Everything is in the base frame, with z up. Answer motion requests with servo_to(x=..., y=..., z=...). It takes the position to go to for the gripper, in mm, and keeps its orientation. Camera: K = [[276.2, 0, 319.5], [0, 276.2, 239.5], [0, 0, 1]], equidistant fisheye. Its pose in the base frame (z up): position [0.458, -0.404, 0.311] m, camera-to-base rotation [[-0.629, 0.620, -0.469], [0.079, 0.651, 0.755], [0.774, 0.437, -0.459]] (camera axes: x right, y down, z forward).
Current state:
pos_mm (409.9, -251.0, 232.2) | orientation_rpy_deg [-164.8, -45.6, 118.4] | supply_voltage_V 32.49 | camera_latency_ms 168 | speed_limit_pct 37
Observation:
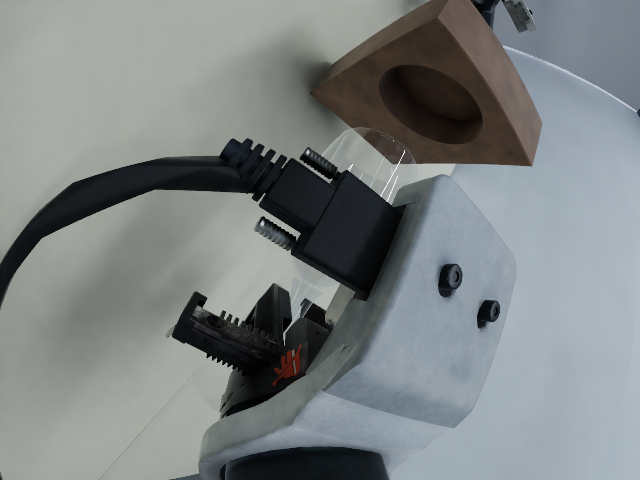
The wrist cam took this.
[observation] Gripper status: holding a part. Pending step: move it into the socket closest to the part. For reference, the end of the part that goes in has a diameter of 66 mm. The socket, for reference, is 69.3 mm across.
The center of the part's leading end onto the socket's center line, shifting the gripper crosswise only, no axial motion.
servo_to(x=422.0, y=-272.2, z=257.4)
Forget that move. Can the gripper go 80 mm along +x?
servo_to(x=489.9, y=-251.0, z=232.2)
